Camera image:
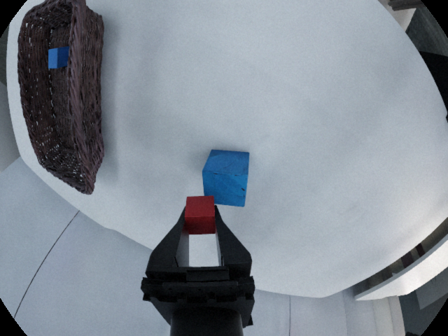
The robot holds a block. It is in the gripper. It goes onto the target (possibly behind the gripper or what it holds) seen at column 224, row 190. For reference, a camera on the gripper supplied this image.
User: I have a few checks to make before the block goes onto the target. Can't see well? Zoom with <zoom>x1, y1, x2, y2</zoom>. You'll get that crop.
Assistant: <zoom>150, 120, 280, 250</zoom>
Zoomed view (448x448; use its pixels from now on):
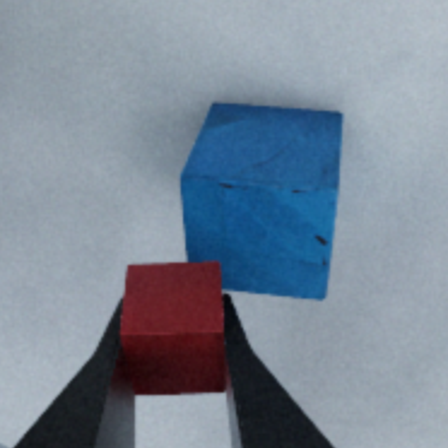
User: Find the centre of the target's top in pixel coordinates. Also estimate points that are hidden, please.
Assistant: [256, 243]
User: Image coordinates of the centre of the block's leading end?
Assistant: [176, 295]
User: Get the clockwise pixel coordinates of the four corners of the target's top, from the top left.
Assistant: [177, 175], [339, 190], [326, 302], [188, 287]
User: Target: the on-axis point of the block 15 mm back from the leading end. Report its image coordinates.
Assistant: [176, 330]
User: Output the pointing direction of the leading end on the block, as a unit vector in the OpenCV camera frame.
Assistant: [-0.09, -0.56, 0.82]
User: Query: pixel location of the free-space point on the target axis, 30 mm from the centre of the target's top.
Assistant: [241, 311]
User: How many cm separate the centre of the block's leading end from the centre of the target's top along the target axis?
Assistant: 1.95 cm
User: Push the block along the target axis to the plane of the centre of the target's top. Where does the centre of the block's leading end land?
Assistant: [190, 254]
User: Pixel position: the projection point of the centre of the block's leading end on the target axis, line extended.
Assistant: [247, 285]
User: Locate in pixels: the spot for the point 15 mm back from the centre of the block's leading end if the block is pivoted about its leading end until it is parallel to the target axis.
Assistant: [164, 330]
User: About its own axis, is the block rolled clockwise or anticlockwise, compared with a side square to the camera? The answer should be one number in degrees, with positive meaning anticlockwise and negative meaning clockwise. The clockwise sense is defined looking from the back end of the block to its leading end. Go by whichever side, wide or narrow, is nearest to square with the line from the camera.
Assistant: 5
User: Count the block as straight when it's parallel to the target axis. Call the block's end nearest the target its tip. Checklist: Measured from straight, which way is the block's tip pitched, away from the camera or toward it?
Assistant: The tip is pitched 4° away from the camera.
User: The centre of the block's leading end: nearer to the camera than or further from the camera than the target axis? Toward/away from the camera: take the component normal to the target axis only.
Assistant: Further
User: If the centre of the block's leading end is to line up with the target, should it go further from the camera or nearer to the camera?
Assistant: Nearer
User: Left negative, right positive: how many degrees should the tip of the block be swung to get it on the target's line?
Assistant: 13°
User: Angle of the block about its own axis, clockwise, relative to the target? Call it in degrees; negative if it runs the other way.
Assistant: 0
